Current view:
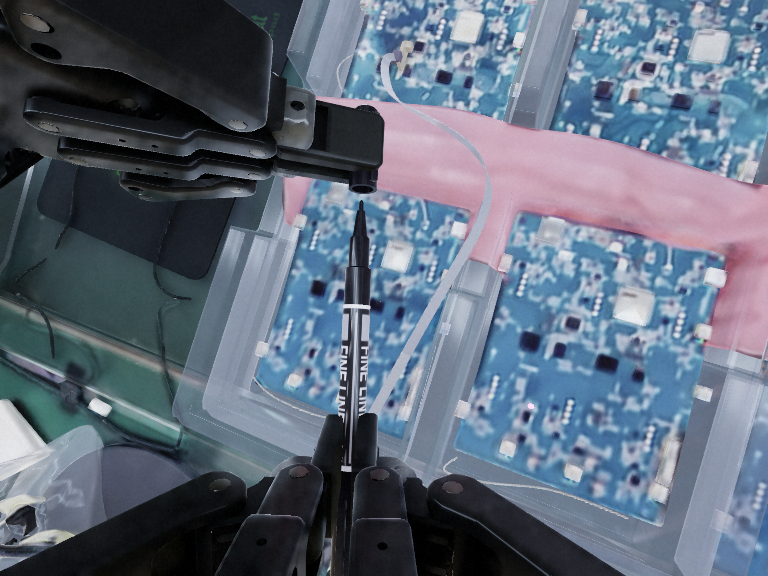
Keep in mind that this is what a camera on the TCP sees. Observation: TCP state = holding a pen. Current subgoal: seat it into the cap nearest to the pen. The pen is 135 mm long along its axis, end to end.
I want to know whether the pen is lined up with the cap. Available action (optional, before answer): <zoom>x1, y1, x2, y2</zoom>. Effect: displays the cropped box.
<zoom>310, 150, 430, 270</zoom>
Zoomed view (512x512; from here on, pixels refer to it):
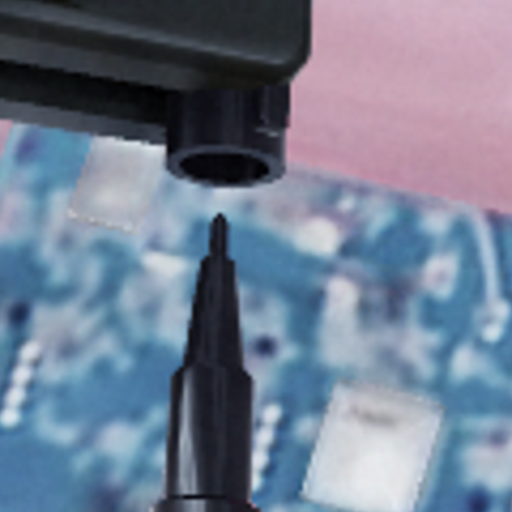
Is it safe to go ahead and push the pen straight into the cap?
No. Move the pen 1.8 mm away from the camera. Then slide it straight in.
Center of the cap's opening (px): (224, 166)
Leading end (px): (220, 213)
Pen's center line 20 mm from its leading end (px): (209, 435)
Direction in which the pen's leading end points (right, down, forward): [0.04, -0.99, 0.12]
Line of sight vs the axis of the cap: 70°
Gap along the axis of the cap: 5.0 mm
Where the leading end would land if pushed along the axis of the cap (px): (223, 159)
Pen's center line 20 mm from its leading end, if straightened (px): (206, 434)
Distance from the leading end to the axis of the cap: 1.8 mm
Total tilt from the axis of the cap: 1°
